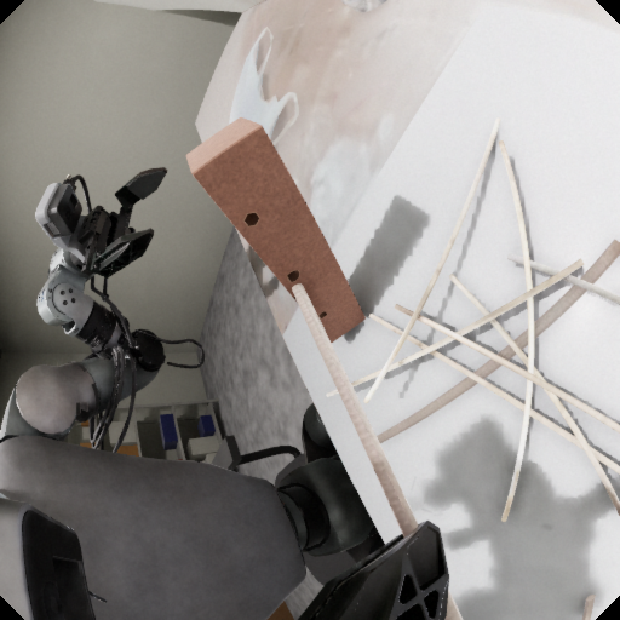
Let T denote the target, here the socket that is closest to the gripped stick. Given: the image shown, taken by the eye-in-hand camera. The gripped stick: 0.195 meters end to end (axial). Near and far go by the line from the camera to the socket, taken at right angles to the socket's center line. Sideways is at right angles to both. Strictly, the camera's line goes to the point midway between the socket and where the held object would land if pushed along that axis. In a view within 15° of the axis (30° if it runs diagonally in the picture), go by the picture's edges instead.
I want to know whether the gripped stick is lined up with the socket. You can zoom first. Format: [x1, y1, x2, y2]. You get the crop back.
[230, 230, 360, 360]
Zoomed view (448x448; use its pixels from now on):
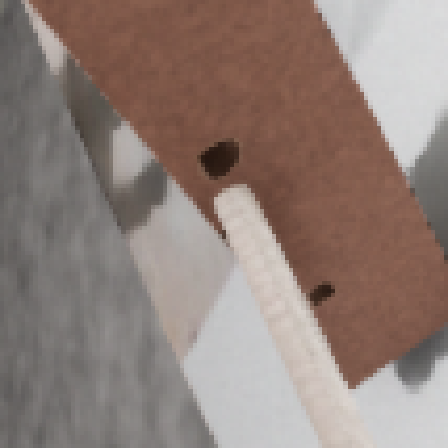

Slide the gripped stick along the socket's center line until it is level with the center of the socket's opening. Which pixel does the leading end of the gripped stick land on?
[214, 172]

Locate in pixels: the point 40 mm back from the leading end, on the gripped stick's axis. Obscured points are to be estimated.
[320, 387]

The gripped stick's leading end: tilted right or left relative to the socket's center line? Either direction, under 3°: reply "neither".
Right

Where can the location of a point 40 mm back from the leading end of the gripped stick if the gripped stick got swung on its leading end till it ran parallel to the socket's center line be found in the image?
[356, 386]

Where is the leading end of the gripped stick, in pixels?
[235, 203]

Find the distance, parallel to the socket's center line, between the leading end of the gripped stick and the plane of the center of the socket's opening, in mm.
8.3 mm

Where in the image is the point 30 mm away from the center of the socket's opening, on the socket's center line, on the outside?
[303, 281]

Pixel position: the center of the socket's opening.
[221, 159]

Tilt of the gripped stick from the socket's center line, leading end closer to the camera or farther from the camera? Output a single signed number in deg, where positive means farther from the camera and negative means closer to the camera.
+6

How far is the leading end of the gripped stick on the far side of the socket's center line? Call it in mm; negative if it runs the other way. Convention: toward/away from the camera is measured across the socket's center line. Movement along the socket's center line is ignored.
+1.6

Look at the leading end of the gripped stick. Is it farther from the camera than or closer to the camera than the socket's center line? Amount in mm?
Farther, 1.6 mm

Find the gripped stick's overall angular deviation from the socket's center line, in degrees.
8°
